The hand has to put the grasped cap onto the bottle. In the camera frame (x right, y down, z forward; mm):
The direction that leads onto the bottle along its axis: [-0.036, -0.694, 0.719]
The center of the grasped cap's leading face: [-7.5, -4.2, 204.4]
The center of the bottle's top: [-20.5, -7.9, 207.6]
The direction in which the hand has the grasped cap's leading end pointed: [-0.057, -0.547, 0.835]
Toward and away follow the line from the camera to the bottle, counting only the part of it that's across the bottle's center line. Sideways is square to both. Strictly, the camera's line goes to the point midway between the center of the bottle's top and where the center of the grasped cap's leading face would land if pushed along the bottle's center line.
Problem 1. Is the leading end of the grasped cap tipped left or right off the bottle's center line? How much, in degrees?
1° left
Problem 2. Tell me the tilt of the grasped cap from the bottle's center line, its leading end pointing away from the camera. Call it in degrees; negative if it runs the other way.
11
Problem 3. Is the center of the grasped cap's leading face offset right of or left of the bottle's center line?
Right
